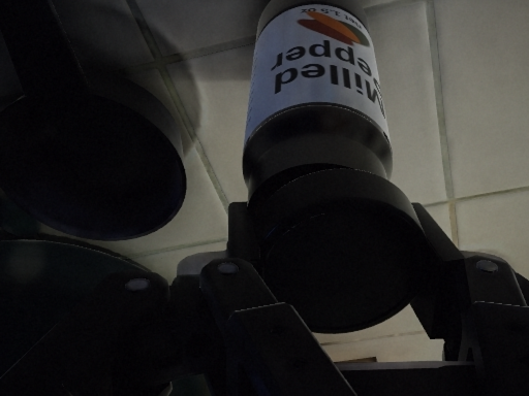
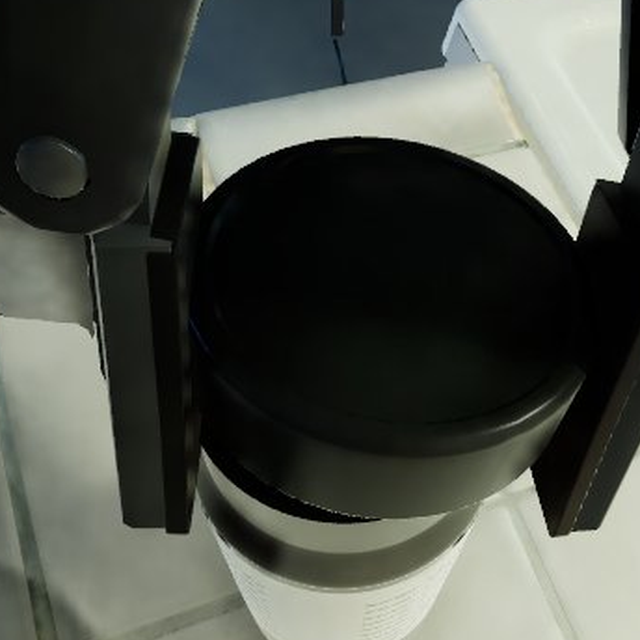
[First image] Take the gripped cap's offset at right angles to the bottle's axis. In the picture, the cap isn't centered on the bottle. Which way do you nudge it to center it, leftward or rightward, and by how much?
Leftward, 3.8 mm
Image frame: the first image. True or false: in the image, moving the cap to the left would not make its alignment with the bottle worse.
True
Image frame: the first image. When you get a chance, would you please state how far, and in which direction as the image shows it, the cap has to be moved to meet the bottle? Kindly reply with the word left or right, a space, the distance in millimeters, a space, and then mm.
left 3.8 mm
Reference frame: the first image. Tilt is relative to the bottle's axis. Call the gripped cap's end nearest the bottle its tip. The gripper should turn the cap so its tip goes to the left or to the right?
So the tip goes to the right.
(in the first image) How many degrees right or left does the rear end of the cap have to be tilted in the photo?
6° left.
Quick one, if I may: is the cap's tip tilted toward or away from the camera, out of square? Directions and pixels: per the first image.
Away
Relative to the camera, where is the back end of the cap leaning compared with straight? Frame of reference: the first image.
Toward the camera
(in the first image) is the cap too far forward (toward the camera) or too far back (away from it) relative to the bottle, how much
too far back, 1.2 mm
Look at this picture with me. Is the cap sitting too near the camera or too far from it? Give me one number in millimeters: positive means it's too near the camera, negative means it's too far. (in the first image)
-1.2 mm
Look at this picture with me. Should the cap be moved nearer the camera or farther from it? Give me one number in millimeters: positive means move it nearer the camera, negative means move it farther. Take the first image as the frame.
+1.2 mm
